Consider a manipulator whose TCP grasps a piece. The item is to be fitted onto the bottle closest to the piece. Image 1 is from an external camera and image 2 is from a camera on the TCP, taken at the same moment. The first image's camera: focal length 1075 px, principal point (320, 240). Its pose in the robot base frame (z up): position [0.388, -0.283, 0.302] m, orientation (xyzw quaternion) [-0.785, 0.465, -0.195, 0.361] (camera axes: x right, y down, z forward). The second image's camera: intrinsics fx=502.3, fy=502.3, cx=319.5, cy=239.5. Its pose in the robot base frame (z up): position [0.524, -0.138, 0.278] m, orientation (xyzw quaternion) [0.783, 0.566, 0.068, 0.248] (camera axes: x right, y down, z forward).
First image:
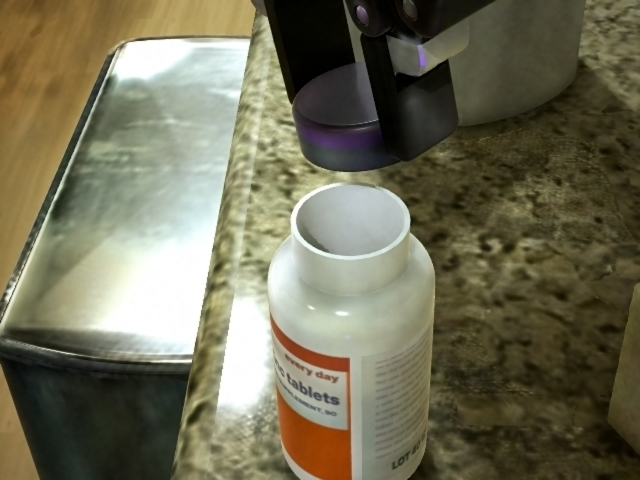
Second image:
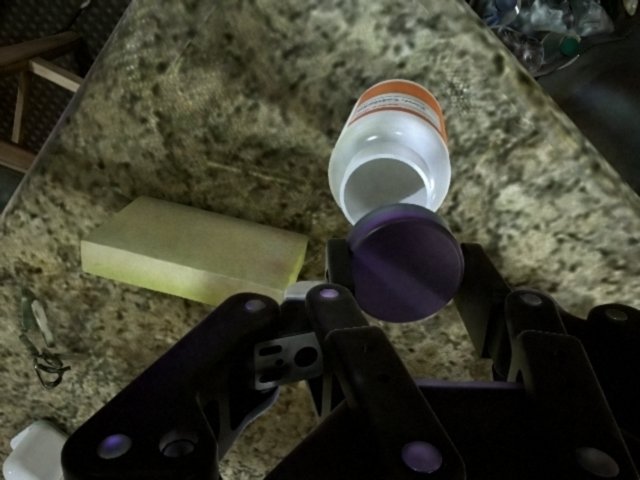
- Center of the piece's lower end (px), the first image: (369, 134)
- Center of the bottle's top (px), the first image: (350, 219)
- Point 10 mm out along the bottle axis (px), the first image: (349, 191)
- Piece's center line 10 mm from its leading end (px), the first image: (363, 103)
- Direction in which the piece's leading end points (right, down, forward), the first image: [0.20, 0.80, 0.56]
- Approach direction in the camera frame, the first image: [0.03, 0.75, 0.66]
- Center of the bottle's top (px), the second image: (384, 197)
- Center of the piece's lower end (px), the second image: (397, 255)
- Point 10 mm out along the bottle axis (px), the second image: (383, 208)
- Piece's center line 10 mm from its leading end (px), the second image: (402, 269)
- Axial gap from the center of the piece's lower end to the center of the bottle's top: 19.7 mm
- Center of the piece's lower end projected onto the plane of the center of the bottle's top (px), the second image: (399, 230)
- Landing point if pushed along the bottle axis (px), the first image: (369, 189)

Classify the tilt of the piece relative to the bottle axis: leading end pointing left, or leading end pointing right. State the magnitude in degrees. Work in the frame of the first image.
10° right

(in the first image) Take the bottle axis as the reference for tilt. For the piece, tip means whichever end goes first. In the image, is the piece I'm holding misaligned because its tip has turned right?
Yes

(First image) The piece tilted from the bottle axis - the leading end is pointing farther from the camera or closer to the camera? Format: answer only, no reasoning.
Closer

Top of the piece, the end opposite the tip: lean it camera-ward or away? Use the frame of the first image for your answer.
Camera-ward

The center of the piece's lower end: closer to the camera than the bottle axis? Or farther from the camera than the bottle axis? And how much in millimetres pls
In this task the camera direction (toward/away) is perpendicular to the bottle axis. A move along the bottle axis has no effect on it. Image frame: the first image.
13.5 mm farther

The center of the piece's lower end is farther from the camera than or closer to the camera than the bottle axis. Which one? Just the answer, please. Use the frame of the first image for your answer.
Farther

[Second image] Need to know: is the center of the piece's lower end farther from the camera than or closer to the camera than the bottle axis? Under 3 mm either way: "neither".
Farther

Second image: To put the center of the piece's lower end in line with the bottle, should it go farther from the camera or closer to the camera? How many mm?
12.8 mm closer

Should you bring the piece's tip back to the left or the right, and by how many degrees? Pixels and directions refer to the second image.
The right, 11°

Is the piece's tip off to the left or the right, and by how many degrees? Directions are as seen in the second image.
The left, 11°

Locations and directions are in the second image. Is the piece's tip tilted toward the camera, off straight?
No.

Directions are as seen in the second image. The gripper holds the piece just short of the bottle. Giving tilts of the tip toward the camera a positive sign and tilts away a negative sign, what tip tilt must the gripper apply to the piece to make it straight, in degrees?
+4°
